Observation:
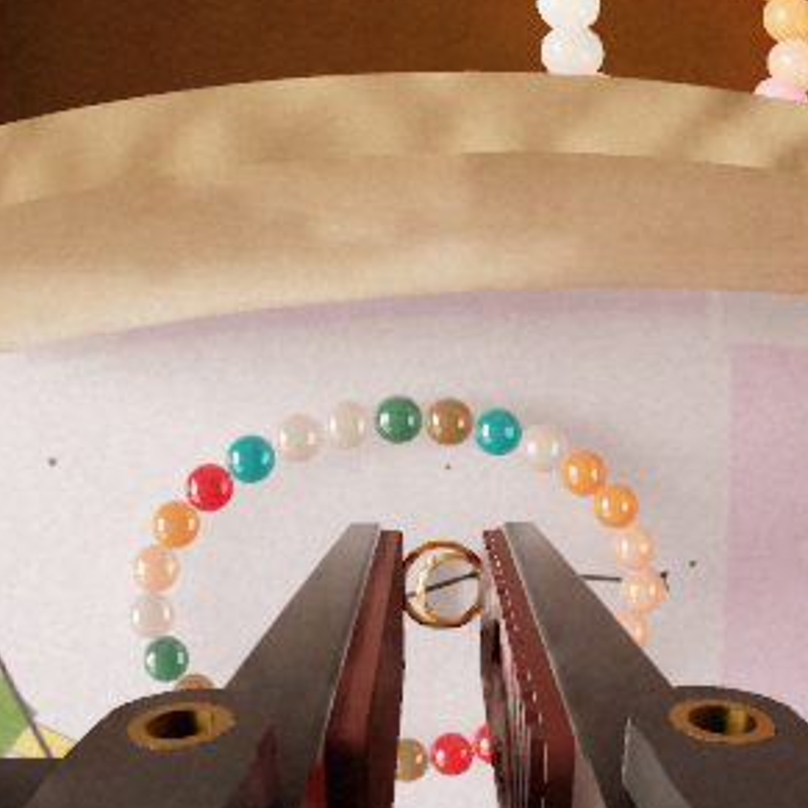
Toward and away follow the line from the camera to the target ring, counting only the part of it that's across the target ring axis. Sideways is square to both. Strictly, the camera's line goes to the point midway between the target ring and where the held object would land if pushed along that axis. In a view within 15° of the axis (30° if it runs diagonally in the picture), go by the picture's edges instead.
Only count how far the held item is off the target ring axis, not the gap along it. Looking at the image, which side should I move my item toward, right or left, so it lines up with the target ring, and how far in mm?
Right, 0.8 mm

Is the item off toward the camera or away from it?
toward

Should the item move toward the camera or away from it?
away

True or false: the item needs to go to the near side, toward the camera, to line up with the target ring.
False
